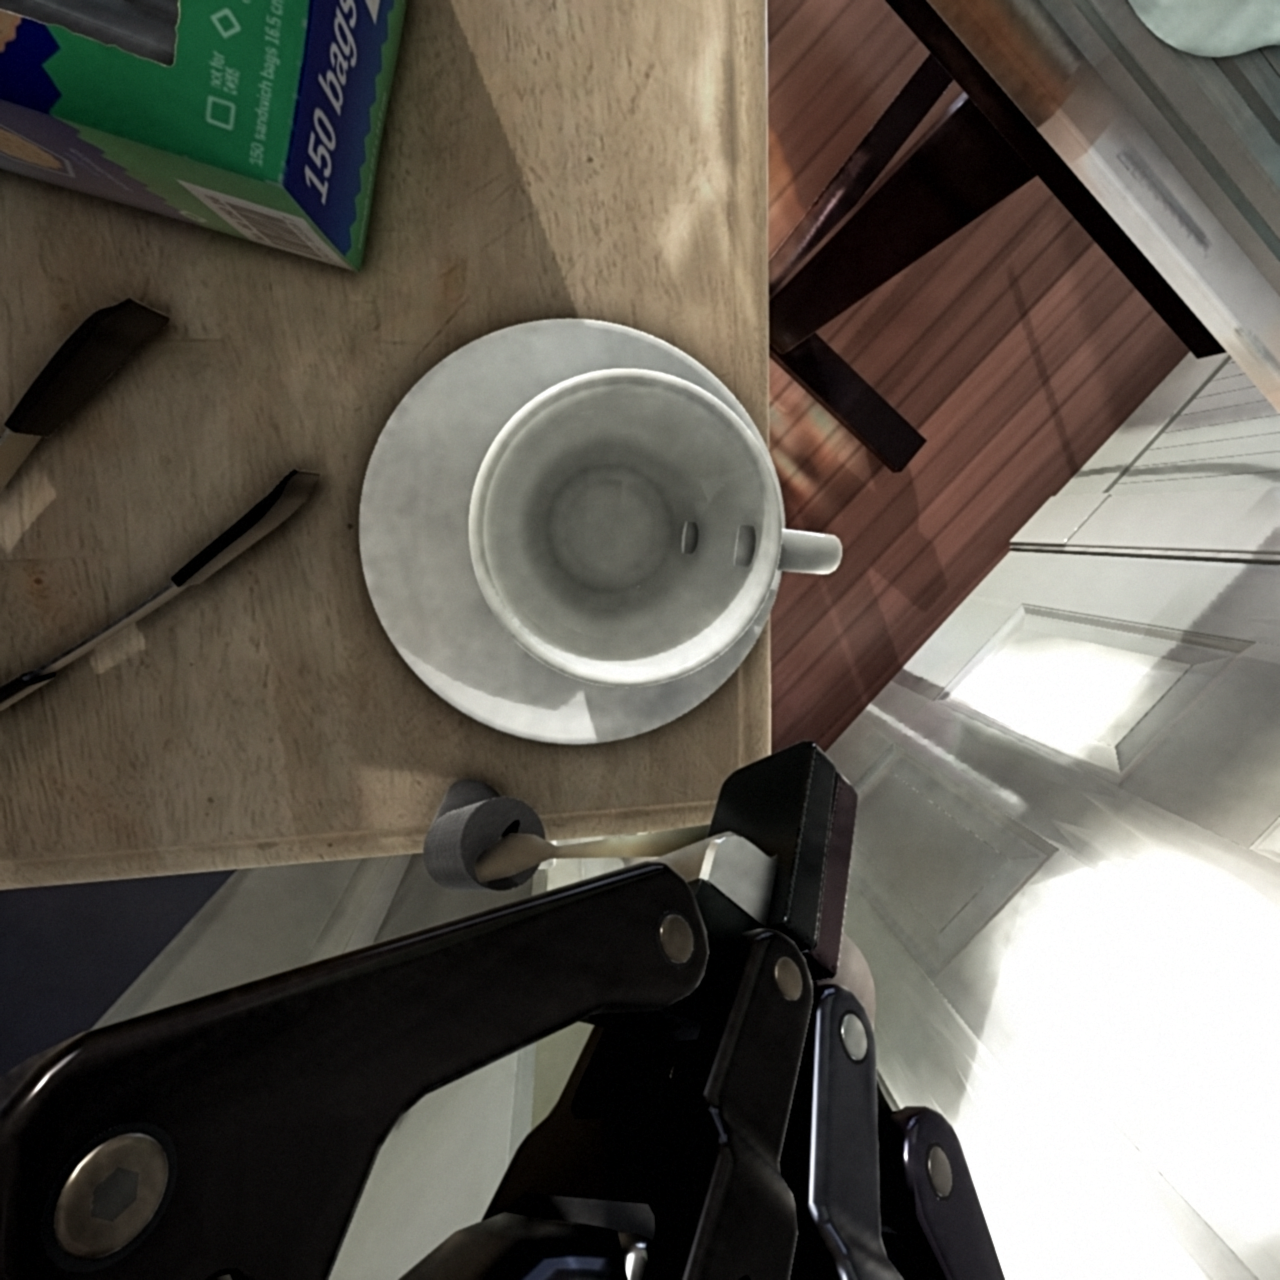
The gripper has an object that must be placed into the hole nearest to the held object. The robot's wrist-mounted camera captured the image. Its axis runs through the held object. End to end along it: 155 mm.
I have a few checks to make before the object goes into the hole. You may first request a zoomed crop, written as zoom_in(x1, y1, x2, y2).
zoom_in(350, 740, 560, 950)
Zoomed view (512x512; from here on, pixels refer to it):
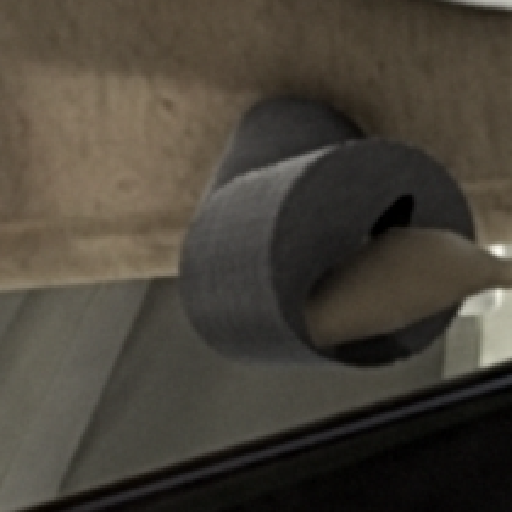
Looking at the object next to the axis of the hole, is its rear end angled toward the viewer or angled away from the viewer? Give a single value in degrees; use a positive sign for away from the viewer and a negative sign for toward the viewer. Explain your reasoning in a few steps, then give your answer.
If it were straight, the object would be seen about 19° from end-on
It's seen about 19° from end-on
Its rear end leans 19 - 19 = 0°
Answer: 0
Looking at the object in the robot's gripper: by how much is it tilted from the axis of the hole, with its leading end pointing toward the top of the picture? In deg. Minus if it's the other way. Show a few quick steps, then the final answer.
Leading end at [316, 289]
50 mm back along its center line: [454, 277]
If it were straight, that would be at [457, 273]
The difference has a component of 3.6 px toward the bottom of the picture
At about 8.65 px/mm, that's 3.6 / 8.65 = 0.4 mm
Its rear end leans asin(0.4 / 50) = 0° that way
Answer: 0
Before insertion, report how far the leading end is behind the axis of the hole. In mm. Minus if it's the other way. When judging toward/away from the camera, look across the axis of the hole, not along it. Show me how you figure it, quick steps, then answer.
Leading end at [316, 289], hole at [377, 249]
Gap along the axis ≈ 4.8 mm
Pushed straight in, it lands at [305, 290]
Its miss has a component of 74.8 px toward the viewer
Scale that way ≈ 6.44 px/mm
Offset = 74.8 / 6.44 = 11.6 mm
Answer: -11.6
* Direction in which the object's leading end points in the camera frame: [-0.53, 0.29, 0.80]
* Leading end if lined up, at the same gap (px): [389, 248]
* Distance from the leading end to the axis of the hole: 12.4 mm
